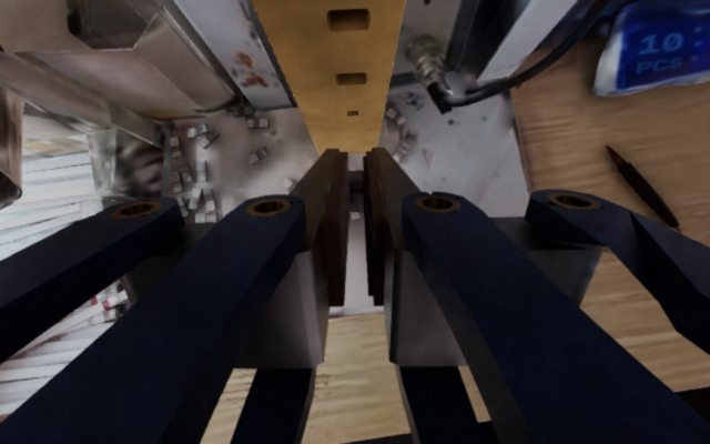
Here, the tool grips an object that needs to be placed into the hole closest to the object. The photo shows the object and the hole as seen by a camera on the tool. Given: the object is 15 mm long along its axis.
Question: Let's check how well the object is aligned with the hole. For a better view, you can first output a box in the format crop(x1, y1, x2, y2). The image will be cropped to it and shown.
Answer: crop(240, 0, 480, 240)
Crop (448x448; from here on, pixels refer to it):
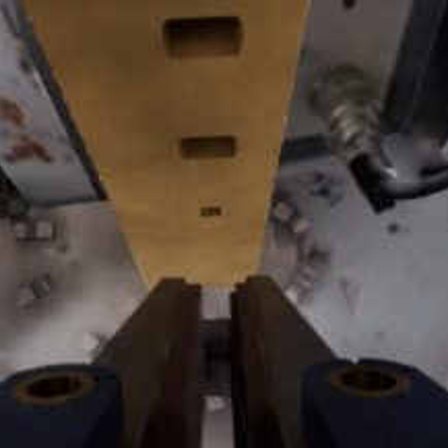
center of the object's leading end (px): [215, 319]
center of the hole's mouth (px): [207, 148]
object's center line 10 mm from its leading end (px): [217, 369]
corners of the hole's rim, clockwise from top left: [176, 138], [238, 135], [236, 157], [179, 159]
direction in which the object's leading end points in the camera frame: [-0.04, -1.00, 0.00]
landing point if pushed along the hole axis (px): [207, 138]
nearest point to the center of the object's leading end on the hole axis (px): [215, 323]
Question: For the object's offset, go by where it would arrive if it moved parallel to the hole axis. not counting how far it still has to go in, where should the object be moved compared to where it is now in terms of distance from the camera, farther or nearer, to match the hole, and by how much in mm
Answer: farther, 3.2 mm
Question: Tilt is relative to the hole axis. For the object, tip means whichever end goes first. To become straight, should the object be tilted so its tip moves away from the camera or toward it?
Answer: It should be tilted so its tip moves away from the camera.
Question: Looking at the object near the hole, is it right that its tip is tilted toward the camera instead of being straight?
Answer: Yes
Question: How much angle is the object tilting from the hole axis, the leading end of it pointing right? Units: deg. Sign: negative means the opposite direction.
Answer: 0.0
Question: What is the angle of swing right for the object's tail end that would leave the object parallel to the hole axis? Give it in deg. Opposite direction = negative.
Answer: 0.0
